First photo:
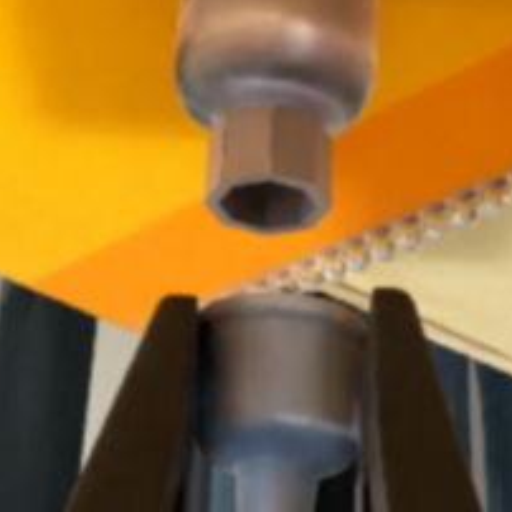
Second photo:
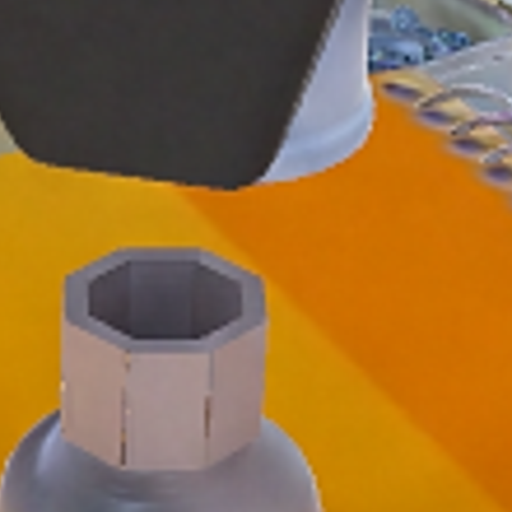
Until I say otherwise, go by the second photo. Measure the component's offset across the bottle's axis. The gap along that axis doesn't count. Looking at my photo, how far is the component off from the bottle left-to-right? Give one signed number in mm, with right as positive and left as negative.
+3.1 mm
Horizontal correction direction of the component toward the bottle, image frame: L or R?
L
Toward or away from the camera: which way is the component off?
Away from the camera
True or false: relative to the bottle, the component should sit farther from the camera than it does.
False
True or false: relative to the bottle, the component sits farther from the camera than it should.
True
